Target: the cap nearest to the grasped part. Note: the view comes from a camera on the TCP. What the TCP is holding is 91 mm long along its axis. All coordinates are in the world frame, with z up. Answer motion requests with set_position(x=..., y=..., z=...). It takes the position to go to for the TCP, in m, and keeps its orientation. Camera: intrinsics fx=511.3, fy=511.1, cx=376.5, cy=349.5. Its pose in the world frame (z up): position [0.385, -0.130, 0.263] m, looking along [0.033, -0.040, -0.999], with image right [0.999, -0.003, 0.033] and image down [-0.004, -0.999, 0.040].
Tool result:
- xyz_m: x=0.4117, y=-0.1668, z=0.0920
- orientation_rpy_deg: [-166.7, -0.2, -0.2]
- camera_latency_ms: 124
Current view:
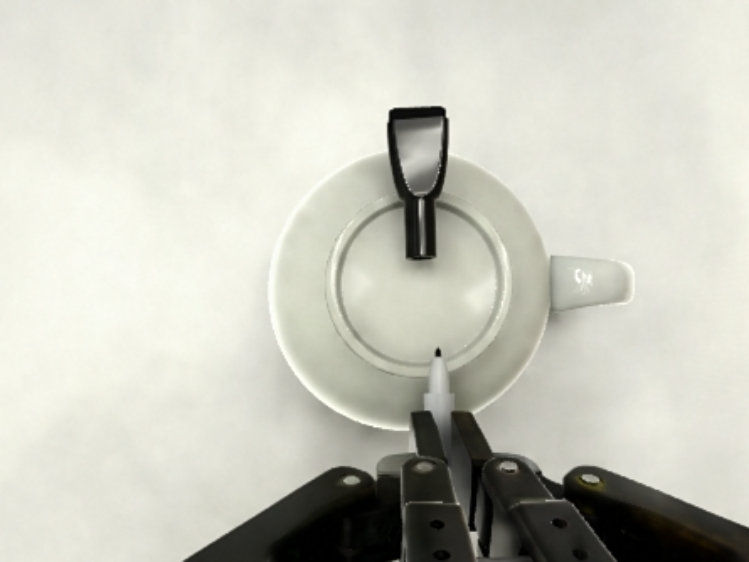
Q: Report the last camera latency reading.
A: 124 ms
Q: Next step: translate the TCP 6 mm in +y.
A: set_position(x=0.4117, y=-0.1608, z=0.0920)
